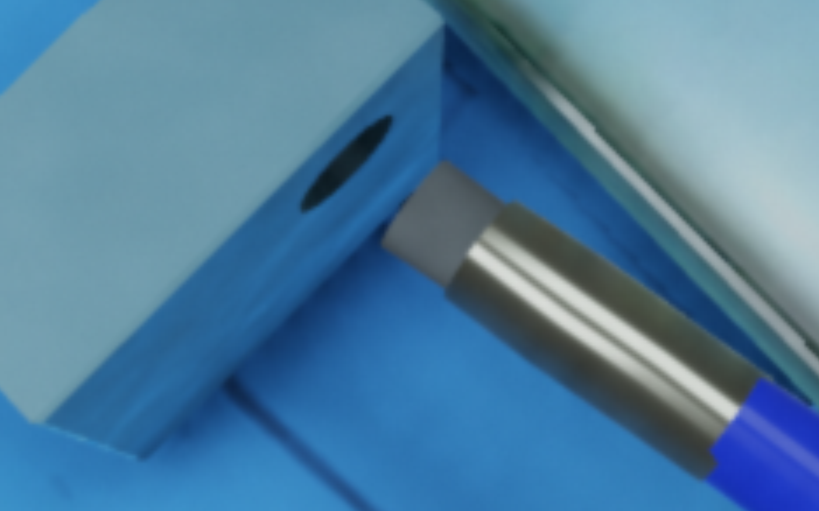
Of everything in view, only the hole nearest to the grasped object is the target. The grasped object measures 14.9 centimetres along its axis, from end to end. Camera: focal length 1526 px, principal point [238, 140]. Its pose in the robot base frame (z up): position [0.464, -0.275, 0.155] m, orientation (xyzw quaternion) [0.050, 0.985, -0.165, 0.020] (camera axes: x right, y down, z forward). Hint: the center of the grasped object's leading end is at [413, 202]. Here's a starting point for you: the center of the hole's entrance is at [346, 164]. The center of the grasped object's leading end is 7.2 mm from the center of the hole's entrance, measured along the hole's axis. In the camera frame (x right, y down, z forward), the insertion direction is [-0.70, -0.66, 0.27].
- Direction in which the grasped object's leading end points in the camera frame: [-0.78, -0.56, 0.28]
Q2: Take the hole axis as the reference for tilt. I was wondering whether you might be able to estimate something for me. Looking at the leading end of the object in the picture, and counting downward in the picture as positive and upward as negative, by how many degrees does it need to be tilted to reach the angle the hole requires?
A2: -8°
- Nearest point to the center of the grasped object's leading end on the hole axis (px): [411, 224]
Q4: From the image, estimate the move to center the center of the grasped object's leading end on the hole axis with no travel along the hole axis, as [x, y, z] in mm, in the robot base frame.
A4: [-0.2, -0.1, -6.7]
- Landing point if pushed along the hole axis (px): [345, 139]
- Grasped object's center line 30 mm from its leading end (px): [762, 448]
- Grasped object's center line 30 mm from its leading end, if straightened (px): [725, 492]
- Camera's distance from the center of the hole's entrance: 12.4 cm
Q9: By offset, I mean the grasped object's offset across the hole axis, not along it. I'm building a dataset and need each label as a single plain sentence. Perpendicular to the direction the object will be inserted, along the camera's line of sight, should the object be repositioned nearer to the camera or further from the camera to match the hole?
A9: It should be repositioned further from the camera.
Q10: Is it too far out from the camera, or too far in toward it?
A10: Too far in toward the camera, 6.5 mm.
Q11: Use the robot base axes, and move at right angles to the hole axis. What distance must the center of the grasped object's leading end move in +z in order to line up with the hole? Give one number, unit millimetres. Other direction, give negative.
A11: -6.7
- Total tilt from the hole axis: 8°
